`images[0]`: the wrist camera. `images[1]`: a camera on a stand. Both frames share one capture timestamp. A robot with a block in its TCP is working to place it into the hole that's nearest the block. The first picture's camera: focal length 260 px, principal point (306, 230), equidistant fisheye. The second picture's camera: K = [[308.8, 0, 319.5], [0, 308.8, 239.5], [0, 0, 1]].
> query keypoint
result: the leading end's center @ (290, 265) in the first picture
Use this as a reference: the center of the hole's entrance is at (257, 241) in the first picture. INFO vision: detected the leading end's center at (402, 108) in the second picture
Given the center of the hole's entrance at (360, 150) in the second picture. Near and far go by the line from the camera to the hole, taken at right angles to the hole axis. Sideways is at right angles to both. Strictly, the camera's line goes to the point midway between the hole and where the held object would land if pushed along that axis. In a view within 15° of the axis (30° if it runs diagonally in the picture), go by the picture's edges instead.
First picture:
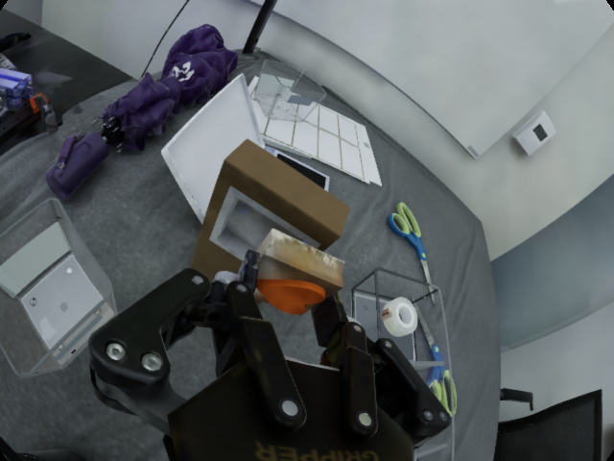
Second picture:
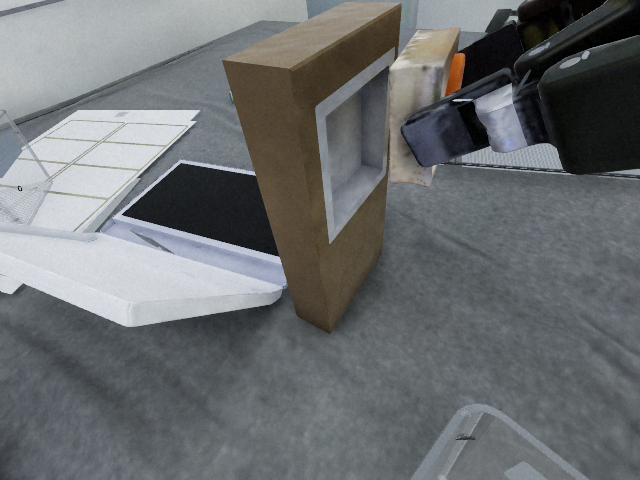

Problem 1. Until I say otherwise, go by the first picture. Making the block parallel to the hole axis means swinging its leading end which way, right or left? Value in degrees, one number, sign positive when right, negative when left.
+10

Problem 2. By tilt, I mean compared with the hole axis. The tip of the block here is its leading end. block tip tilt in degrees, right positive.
-10

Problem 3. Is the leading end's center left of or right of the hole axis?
Right

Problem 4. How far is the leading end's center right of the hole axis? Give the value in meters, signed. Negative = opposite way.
+0.0264
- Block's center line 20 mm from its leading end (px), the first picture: (285, 292)
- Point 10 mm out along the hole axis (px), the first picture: (250, 253)
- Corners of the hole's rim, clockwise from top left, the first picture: (235, 196), (309, 244), (274, 276), (216, 240)
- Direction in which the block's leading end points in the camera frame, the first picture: [0.13, -0.72, 0.68]
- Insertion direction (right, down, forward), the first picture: [0.30, -0.68, 0.67]
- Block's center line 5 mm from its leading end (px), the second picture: (413, 108)
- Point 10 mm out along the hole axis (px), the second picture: (381, 155)
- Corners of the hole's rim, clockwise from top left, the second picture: (325, 116), (389, 64), (382, 170), (334, 229)
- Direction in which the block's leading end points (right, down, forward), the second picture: [-0.90, -0.18, 0.39]
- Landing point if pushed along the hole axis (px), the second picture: (385, 105)
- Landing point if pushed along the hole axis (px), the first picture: (295, 255)

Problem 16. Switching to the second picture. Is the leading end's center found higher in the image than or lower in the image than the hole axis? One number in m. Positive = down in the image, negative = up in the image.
-0.0209

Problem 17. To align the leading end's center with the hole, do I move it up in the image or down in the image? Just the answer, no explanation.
Down

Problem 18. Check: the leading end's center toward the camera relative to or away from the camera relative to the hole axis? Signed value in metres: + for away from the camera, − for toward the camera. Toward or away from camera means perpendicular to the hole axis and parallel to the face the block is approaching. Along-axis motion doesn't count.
+0.0172

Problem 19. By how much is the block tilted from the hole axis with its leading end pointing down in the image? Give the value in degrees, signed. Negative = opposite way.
+8

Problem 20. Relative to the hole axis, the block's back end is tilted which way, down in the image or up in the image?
Up
